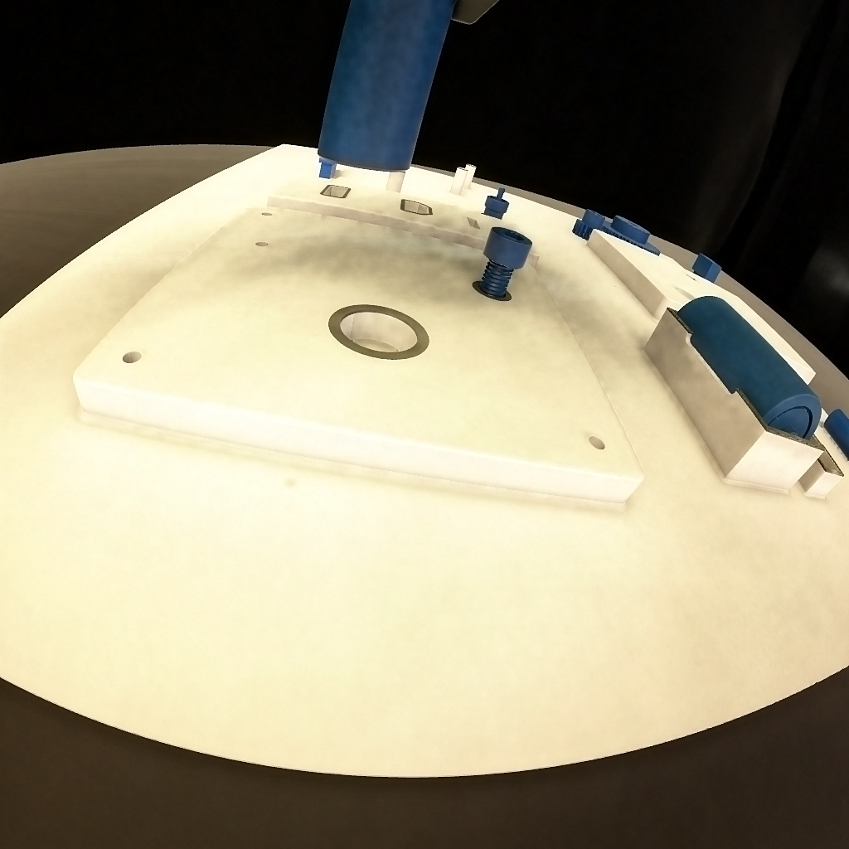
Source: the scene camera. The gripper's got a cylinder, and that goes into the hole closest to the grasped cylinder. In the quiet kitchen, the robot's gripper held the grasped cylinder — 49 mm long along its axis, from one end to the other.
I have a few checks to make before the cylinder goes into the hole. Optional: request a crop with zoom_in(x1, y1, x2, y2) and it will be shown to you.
zoom_in(30, 0, 520, 490)
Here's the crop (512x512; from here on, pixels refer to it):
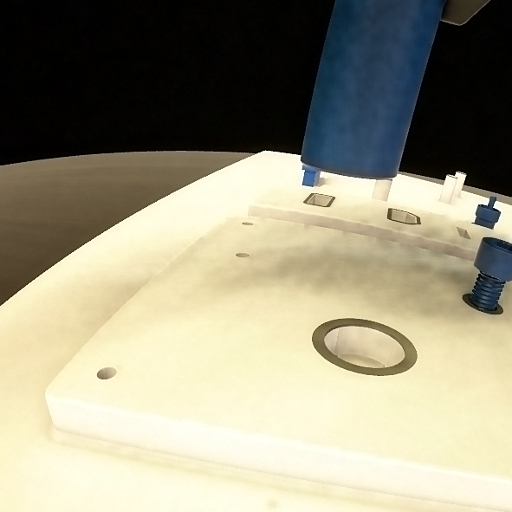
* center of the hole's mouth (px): (365, 344)
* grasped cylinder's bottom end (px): (348, 169)
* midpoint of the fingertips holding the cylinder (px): (379, 2)
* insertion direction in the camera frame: [-0.26, 0.72, 0.65]
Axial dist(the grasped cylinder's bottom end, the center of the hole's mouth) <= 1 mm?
no
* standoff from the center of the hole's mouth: 35 mm
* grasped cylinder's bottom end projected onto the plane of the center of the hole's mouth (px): (314, 344)
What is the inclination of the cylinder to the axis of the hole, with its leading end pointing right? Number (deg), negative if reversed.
1
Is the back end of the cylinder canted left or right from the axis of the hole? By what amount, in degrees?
1 degree left
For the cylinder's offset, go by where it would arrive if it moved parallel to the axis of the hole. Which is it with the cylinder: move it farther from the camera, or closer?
Move it farther from the camera, 4 mm.
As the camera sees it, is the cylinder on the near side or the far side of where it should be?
the near side
